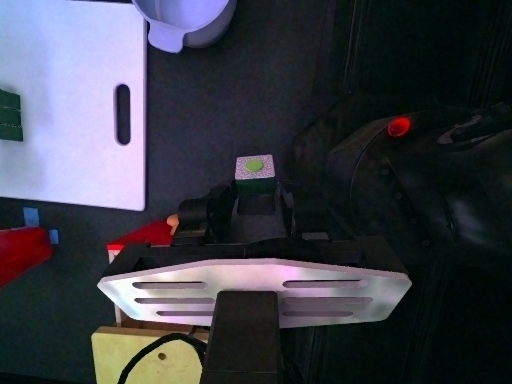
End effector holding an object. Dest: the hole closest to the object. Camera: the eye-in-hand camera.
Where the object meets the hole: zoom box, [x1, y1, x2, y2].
[210, 150, 310, 250]
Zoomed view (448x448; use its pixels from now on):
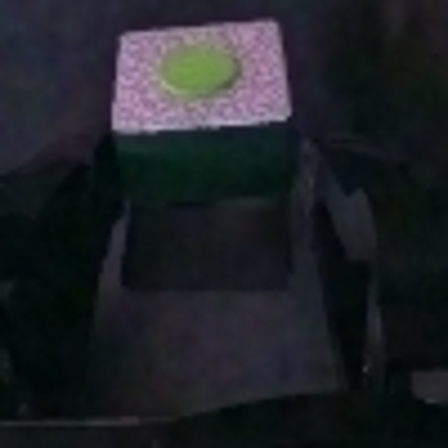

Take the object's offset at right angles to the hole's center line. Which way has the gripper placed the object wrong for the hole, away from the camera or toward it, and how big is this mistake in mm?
Away from the camera, 3.3 mm.

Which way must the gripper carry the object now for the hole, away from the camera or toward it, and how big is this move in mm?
Toward the camera, 3.3 mm.

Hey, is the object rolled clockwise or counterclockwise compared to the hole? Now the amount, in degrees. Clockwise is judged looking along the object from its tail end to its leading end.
3 deg counterclockwise

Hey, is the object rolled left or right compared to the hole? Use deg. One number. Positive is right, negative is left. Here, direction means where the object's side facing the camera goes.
3

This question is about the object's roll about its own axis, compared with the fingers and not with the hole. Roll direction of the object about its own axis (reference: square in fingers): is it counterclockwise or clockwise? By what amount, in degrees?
2 deg counterclockwise
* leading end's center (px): (208, 146)
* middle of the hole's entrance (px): (208, 227)
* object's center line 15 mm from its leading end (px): (203, 95)
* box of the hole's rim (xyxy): [117, 171, 295, 292]
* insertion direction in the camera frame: [0.03, 0.73, 0.68]
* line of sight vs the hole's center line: 45 deg
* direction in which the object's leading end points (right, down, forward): [0.09, 0.73, 0.68]
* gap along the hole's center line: 23.4 mm
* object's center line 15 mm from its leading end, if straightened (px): (206, 94)
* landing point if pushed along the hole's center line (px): (211, 217)
